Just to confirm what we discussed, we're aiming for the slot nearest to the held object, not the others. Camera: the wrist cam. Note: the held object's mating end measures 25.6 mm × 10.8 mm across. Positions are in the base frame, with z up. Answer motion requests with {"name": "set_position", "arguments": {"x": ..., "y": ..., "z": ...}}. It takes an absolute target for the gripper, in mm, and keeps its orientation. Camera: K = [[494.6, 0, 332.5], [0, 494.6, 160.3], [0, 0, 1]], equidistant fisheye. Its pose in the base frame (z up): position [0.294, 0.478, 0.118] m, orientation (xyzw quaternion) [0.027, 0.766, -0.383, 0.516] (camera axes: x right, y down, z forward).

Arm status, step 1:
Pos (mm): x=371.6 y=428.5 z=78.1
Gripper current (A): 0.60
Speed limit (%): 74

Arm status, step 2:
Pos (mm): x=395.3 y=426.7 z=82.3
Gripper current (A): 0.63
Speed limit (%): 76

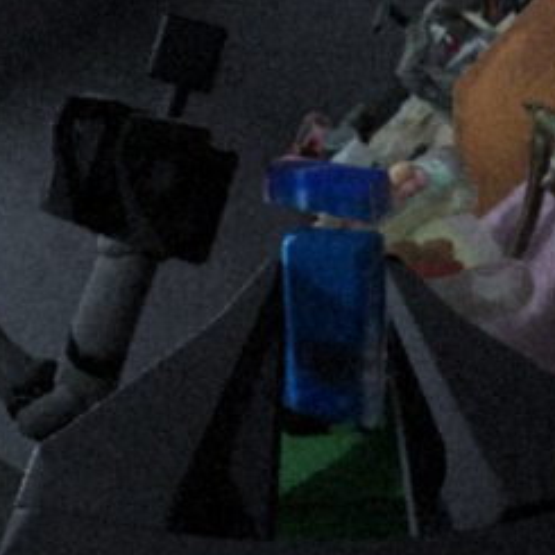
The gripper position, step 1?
x=371.6 y=428.5 z=78.1
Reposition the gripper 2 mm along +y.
{"name": "set_position", "arguments": {"x": 395.3, "y": 428.7, "z": 82.3}}
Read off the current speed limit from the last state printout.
76%
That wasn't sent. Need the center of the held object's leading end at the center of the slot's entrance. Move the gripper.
{"name": "set_position", "arguments": {"x": 396.8, "y": 427.9, "z": 81.2}}
